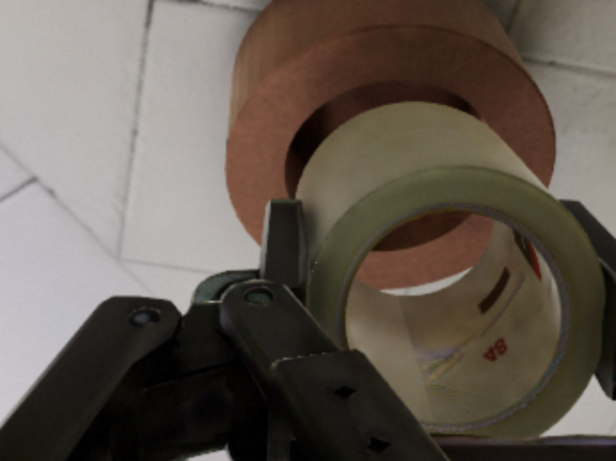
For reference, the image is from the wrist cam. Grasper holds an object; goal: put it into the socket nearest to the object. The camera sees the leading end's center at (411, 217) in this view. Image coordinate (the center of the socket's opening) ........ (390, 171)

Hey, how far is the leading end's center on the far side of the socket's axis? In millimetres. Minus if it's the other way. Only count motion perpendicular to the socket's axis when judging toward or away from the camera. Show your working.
Leading end at (411, 217), socket at (390, 171)
Gap along the axis ≈ 24.2 mm
Pushed straight in, it lands at (396, 156)
Its miss has a component of 14.1 px to the near side
Scale that way ≈ 2.97 px/mm
Offset = 14.1 / 2.97 = 4.7 mm
Answer: -4.7
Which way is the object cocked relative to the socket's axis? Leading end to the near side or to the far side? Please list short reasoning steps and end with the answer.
Leading end at (411, 217)
30 mm back along its center line: (434, 273)
If it were straight, that would be at (435, 316)
The difference has a component of 35.4 px to the near side
At about 3.54 px/mm, that's 35.4 / 3.54 = 10.0 mm
Its rear end leans asin(10.0 / 30) = 19° that way, so its leading end points to the far side
Answer: far side
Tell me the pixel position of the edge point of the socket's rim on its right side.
(496, 148)
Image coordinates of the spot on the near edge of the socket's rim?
(368, 83)
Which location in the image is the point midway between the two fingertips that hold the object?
(419, 235)
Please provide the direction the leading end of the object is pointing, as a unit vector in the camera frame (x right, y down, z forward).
[0.02, -0.14, 0.99]
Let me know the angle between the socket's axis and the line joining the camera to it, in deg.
39°
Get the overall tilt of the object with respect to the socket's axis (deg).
20°
